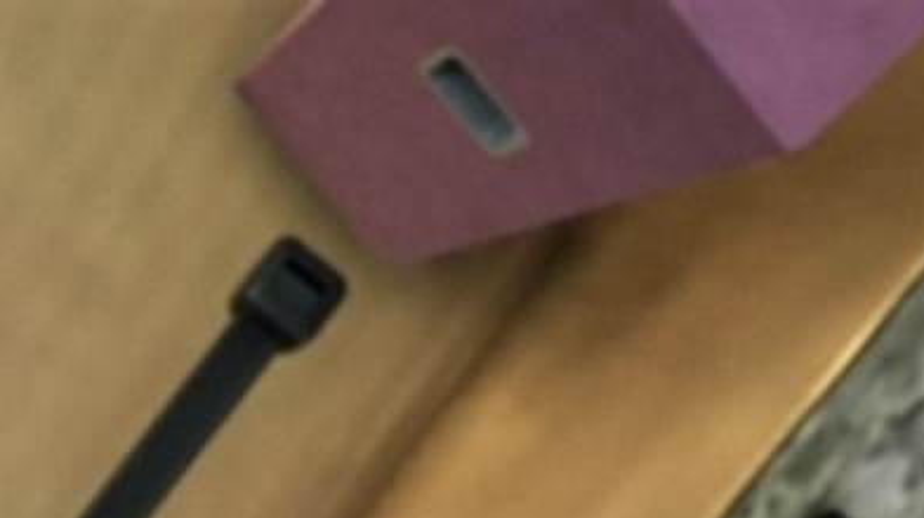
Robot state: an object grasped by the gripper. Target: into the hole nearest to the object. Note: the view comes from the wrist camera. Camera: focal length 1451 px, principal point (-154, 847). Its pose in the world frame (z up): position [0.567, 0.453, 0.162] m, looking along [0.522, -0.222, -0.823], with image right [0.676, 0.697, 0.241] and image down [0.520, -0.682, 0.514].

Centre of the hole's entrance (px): (473, 103)
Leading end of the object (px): (315, 261)
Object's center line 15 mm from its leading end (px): (189, 407)
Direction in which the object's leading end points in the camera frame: [0.64, -0.75, -0.16]
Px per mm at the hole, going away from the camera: 5.3
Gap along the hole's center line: 16.8 mm
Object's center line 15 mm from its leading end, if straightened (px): (177, 399)
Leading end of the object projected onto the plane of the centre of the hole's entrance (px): (478, 97)
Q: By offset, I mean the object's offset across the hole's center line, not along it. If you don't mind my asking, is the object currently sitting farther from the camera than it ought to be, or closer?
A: closer
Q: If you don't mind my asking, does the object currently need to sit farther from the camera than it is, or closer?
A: farther
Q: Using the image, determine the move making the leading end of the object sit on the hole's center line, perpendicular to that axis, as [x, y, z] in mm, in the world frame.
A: [0.8, 0.0, -1.4]
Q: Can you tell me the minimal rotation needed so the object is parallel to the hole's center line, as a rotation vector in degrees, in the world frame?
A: [6, 0, -2]
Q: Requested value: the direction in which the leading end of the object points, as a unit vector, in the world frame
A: [-0.03, 0.99, -0.10]
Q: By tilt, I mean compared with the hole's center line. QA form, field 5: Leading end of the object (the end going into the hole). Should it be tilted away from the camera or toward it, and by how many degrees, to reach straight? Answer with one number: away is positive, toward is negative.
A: -4°
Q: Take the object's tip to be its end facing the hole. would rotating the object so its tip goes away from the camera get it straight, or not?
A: no
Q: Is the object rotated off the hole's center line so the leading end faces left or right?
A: Left
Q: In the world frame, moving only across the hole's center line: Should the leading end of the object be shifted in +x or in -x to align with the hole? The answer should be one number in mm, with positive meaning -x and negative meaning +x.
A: -0.8
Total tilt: 6 degrees
